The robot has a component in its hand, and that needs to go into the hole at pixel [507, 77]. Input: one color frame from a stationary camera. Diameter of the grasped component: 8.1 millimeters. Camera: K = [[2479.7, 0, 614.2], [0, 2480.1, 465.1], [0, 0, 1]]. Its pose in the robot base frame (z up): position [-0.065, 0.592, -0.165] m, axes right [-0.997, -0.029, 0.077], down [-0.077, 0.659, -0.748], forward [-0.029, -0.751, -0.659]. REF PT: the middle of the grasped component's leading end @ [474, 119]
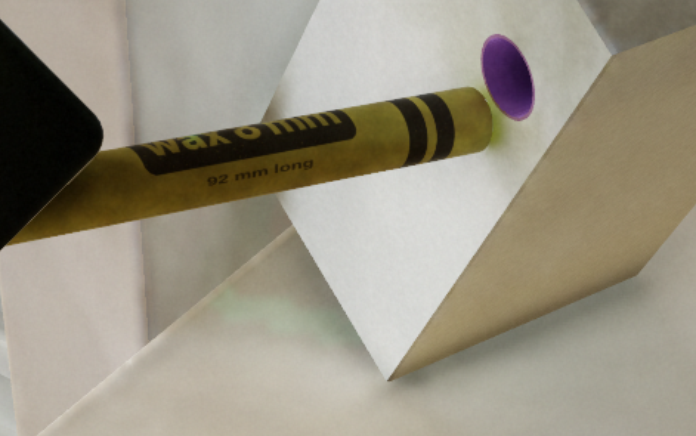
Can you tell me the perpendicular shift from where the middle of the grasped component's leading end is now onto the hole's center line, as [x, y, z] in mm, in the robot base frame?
[-3.2, 3.7, 8.3]

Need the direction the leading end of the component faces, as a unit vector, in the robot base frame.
[-0.75, -0.64, -0.17]

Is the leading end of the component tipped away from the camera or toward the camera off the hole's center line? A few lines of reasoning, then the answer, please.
If it were straight, the component would be seen about 59° from end-on
It's seen about 53° from end-on
Its tail end leans 59 - 53 = 6° toward the camera, so its leading end points away from the camera
Final answer: away

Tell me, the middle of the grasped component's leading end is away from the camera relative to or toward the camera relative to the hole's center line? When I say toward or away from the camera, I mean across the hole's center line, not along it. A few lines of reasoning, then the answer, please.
Leading end at [474, 119], hole at [507, 77]
Gap along the axis ≈ 0.9 mm
Pushed straight in, it lands at [480, 117]
Its miss has a component of 39.4 px away from the camera
Scale that way ≈ 4.34 px/mm
Offset = 39.4 / 4.34 = 9.1 mm
Final answer: away
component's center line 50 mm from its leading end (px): [113, 186]
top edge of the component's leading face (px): [466, 86]
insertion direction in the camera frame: [0.78, -0.37, 0.51]
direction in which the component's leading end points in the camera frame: [0.75, -0.23, 0.61]
